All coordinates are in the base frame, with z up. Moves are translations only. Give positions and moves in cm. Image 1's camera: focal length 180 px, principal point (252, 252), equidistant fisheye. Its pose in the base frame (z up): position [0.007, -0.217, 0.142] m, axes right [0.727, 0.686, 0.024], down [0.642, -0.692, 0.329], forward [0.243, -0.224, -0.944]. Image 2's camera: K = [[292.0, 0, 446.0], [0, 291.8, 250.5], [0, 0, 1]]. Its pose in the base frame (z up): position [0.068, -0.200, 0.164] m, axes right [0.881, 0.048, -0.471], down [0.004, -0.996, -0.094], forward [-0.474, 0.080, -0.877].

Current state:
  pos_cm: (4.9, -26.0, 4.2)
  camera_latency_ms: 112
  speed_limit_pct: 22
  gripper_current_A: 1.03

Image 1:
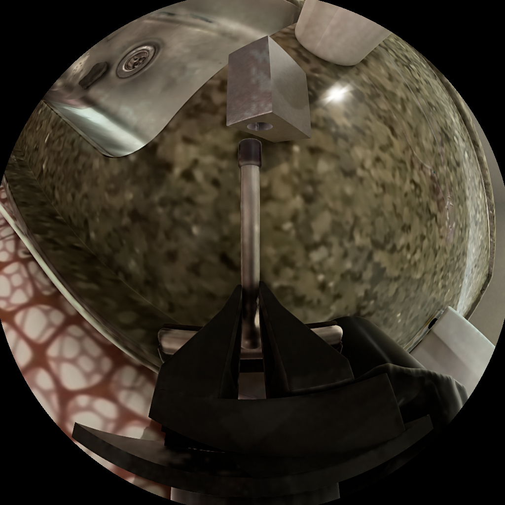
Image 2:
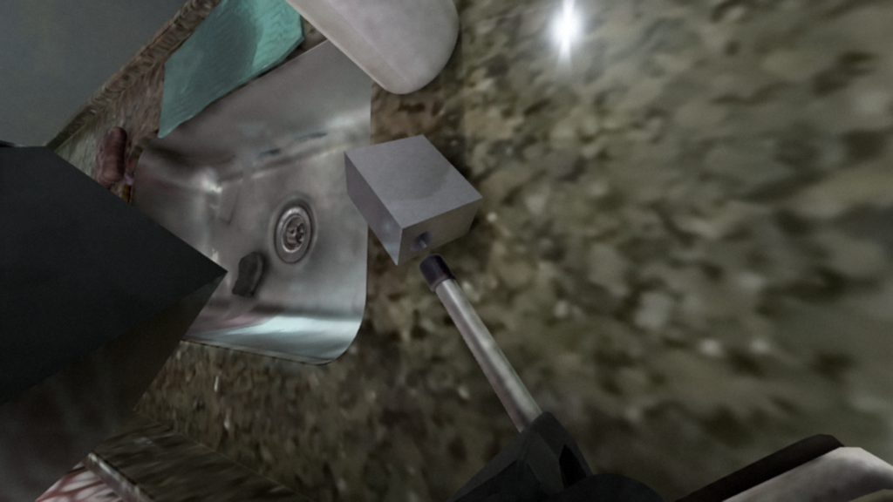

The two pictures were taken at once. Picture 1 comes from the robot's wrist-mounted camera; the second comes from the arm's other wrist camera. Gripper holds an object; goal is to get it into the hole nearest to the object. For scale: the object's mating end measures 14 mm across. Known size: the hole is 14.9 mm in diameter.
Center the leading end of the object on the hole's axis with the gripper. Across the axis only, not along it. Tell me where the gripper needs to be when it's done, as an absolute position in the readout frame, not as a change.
(5.3, -25.6, 4.7)
